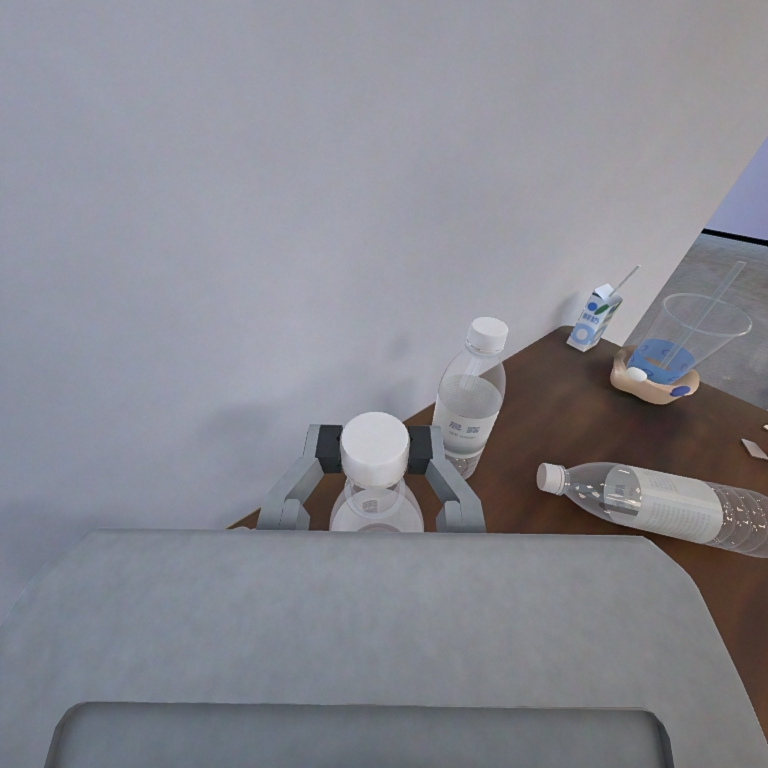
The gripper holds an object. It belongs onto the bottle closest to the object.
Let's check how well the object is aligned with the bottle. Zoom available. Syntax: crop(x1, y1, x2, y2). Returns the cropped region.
crop(290, 400, 440, 550)
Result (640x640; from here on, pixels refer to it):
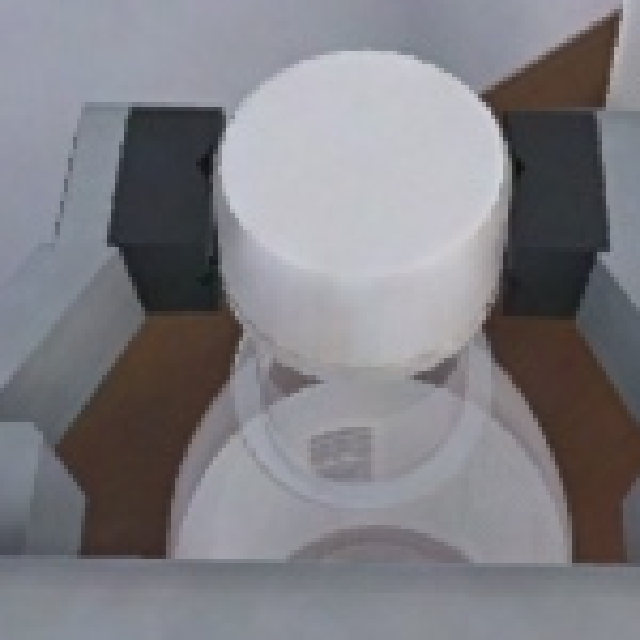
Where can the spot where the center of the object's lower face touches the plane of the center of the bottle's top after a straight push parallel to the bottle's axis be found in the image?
(366, 372)
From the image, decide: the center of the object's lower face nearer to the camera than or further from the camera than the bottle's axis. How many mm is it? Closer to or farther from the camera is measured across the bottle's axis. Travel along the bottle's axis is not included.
further, 0.1 mm
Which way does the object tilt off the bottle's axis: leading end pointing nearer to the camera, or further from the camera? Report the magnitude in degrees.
nearer, 2°
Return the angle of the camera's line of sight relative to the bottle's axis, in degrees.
27°
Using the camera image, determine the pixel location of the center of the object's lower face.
(362, 256)
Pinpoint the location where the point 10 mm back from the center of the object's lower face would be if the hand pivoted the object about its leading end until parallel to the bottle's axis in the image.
(360, 204)
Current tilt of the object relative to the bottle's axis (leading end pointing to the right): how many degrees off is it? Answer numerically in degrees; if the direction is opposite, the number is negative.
-1
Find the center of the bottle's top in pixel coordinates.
(362, 373)
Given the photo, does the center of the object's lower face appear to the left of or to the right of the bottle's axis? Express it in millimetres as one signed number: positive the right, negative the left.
+0.5
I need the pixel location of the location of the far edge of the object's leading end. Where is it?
(357, 145)
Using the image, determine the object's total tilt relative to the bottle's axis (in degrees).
2°
